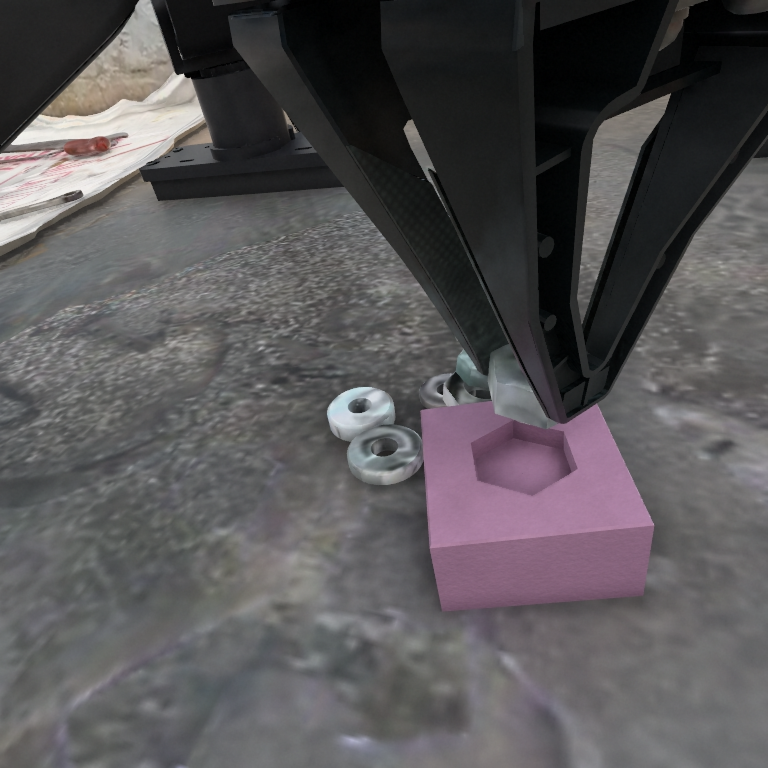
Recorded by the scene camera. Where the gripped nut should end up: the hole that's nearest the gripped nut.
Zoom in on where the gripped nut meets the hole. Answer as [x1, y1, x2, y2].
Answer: [430, 280, 690, 540]
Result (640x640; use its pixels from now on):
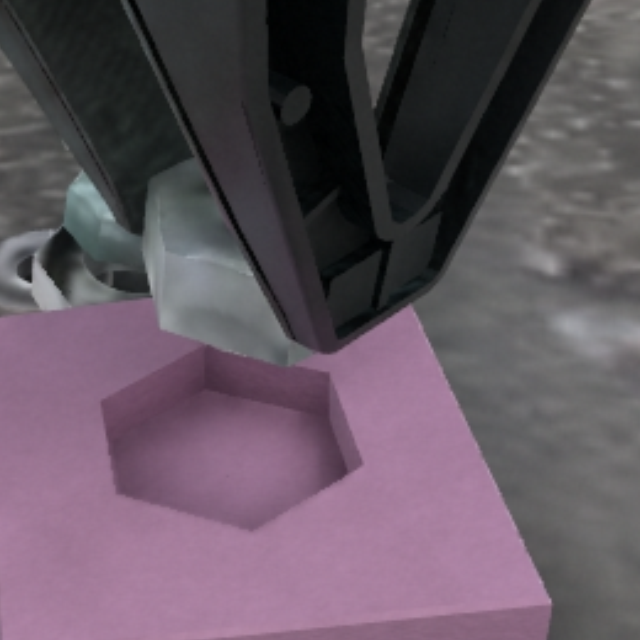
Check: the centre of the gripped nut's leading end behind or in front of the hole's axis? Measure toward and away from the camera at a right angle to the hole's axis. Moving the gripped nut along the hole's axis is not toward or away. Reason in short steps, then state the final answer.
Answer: Lower end at (258, 289), hole at (225, 431)
Gap along the axis ≈ 15.6 mm
Pushed straight in, it lands at (261, 418)
Its miss has a component of 12.8 px away from the viewer
Scale that way ≈ 7.4 px/mm
Offset = 12.8 / 7.4 = 1.7 mm
So: Behind
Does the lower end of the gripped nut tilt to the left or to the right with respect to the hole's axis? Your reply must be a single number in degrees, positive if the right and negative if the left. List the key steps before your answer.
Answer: Lower end at (258, 289)
10 mm back along its center line: (270, 198)
If it were straight, that would be at (256, 196)
The difference has a component of 14.2 px to the right
At about 12.34 px/mm, that's 14.2 / 12.34 = 1.2 mm
Its back end leans asin(1.2 / 10) = 7° that way, so its lower end points to the left
So: -7
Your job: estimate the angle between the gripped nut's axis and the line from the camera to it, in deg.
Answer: 51°
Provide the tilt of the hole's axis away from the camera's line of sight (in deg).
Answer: 46°
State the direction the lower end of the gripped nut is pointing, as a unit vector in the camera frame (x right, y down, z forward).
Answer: [0.06, 0.78, 0.62]
